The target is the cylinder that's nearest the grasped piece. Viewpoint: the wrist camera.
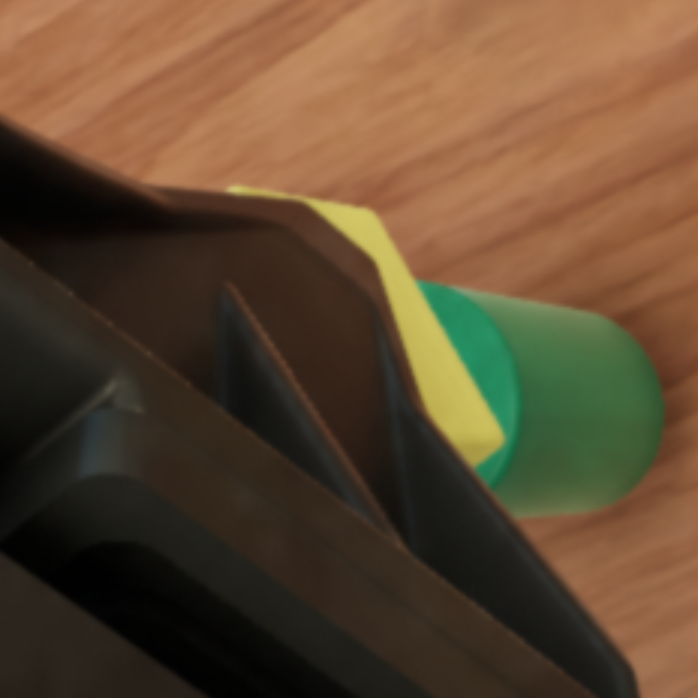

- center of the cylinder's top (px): (406, 402)
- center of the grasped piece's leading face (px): (347, 394)
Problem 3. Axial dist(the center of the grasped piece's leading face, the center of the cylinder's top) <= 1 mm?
no
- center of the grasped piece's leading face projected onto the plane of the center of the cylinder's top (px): (428, 397)
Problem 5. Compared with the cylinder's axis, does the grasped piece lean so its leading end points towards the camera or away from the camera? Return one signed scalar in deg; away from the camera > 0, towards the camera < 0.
-5
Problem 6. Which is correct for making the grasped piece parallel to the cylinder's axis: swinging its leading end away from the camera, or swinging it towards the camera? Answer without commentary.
away
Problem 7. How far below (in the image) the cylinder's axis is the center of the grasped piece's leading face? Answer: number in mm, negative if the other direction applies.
-0.7
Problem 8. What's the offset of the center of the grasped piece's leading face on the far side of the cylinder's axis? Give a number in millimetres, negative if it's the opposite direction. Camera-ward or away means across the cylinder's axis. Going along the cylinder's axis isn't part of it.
-2.9
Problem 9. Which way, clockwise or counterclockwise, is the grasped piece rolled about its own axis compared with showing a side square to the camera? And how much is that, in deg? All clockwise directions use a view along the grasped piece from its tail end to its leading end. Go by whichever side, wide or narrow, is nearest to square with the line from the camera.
counterclockwise, 32°
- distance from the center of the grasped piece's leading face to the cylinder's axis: 3.0 mm
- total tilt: 6°
